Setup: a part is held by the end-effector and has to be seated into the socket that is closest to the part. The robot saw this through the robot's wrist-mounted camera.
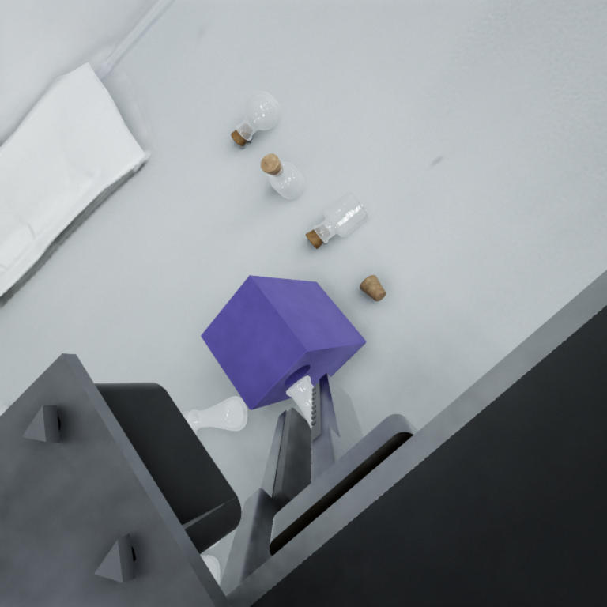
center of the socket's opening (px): (297, 375)
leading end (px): (296, 383)
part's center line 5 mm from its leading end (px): (305, 394)
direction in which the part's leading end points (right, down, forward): [-0.60, -0.76, 0.26]
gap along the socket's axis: 3.2 mm
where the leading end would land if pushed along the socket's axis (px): (291, 376)
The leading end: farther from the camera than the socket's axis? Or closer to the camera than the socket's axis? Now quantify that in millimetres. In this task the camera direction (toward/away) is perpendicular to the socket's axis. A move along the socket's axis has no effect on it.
3.4 mm closer
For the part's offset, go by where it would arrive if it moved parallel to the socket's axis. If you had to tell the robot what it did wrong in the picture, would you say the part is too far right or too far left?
I'd say it's too far left.
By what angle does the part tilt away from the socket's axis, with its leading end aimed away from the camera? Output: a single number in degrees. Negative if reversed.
-7.0
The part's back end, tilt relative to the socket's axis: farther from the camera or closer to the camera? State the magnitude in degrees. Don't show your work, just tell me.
7.0° farther
